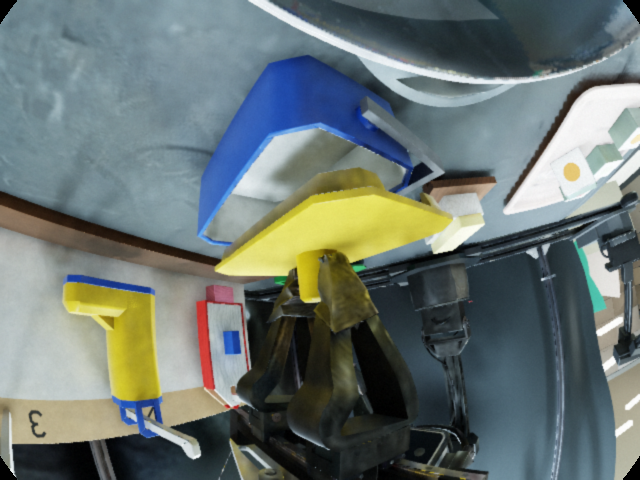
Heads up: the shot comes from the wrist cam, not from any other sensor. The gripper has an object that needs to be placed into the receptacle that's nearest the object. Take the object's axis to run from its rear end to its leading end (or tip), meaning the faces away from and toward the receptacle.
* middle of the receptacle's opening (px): (289, 212)
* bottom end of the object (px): (314, 229)
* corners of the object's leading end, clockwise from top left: (219, 252), (336, 157), (442, 199), (306, 257)
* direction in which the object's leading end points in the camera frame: [-0.12, -0.96, 0.27]
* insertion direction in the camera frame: [-0.12, -0.94, 0.32]
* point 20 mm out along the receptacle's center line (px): (293, 248)
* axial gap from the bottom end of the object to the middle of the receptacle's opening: 11.4 mm
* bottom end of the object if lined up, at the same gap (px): (291, 232)
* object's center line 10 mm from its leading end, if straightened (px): (316, 248)
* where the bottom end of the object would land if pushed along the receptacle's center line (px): (311, 209)
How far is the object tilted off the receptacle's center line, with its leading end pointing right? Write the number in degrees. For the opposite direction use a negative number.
0
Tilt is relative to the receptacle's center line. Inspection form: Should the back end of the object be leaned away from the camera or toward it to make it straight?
The back end should be leaned 3° toward the camera.
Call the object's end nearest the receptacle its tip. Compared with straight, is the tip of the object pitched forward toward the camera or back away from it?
The tip is pitched forward toward the camera.
